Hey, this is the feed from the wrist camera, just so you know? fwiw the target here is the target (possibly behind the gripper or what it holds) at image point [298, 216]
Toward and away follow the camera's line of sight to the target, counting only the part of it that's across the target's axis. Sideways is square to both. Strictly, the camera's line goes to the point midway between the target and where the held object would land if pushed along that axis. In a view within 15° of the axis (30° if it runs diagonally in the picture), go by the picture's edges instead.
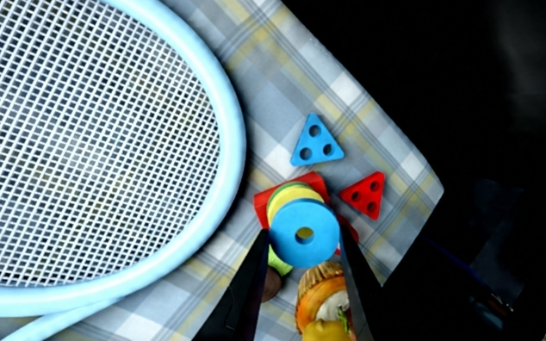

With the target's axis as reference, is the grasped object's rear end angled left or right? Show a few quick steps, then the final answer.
Leading end at (305, 229)
10 mm back along its center line: (304, 238)
If it were straight, that would be at (308, 237)
The difference has a component of 3.9 px left
At about 1.7 px/mm, that's 3.9 / 1.7 = 2.3 mm
Its rear end leans asin(2.3 / 10) = 13° that way, so its leading end points right
=> left
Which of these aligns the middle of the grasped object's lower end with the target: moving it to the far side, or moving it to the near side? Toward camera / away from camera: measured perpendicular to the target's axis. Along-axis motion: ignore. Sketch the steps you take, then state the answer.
Leading end at (305, 229), target at (298, 216)
Gap along the axis ≈ 23.6 mm
Pushed straight on, it lands at (297, 214)
Its miss has a component of 2.3 px to the near side
Scale that way ≈ 1.21 px/mm
Offset = 2.3 / 1.21 = 1.9 mm
=> far side
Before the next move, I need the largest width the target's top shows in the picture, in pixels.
61
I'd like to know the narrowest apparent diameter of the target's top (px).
52
